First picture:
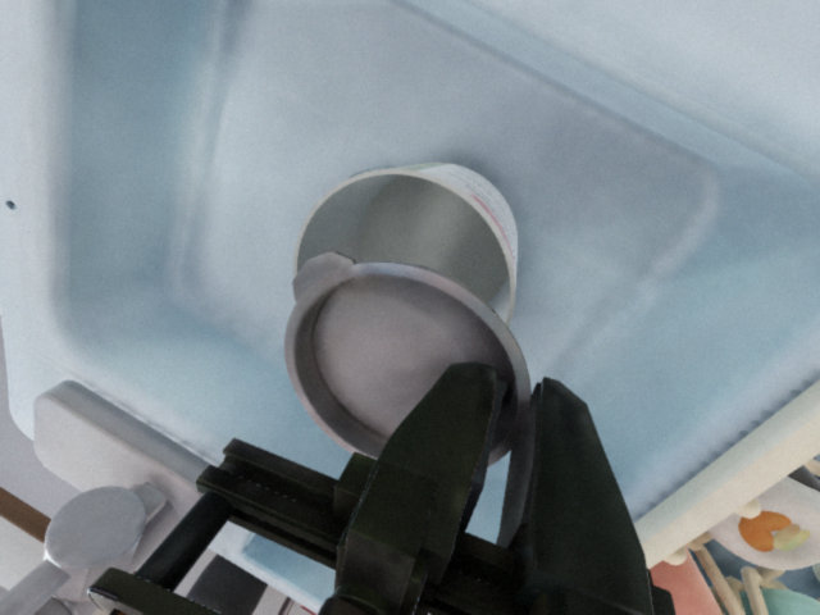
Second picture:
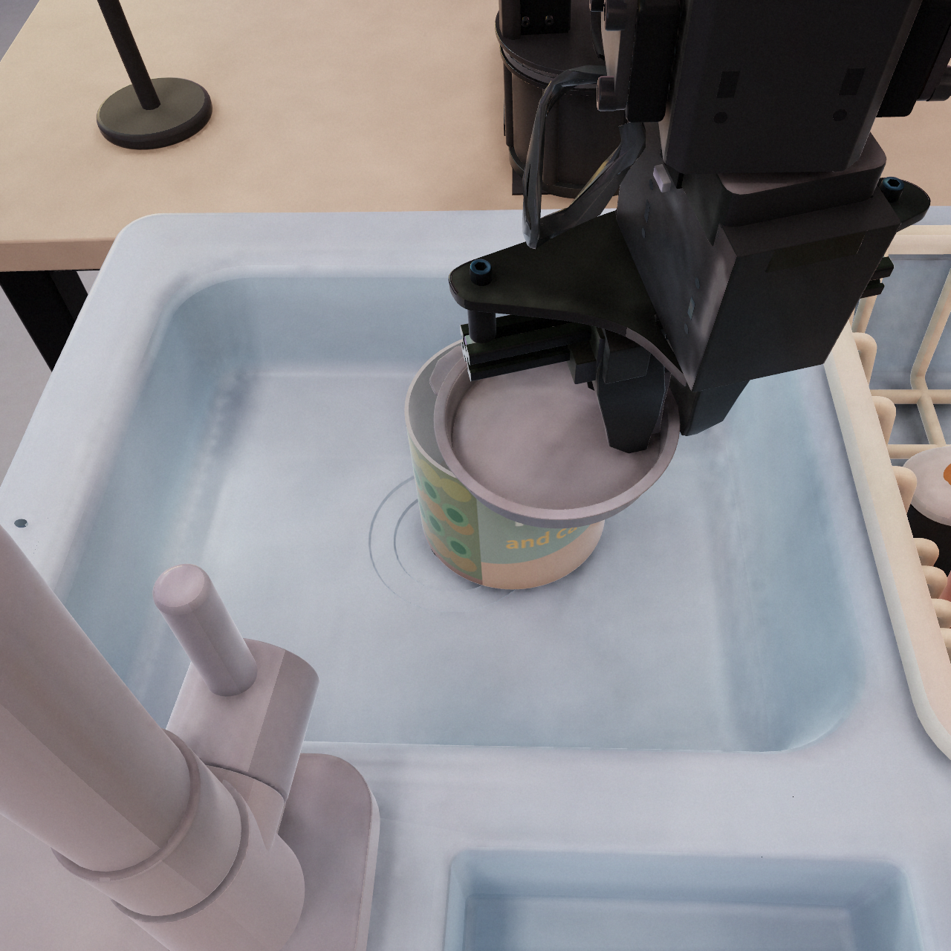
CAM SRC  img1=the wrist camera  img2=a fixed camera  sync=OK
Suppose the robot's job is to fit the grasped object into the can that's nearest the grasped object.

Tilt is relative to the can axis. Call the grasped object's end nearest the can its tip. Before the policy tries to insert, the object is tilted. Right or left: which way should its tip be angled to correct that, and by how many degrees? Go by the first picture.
Left, 2 degrees
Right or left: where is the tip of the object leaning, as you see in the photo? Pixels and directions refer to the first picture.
right
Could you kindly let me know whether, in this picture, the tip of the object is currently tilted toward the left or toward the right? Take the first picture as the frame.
The tip is tilted toward the right.
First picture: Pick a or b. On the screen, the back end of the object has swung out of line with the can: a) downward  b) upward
a
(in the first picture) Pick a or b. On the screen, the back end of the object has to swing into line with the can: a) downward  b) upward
b
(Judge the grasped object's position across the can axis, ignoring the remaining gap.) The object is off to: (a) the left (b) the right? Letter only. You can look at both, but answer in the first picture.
b
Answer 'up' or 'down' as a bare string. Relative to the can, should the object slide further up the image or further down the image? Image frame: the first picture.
up
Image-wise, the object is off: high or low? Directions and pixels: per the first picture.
Low
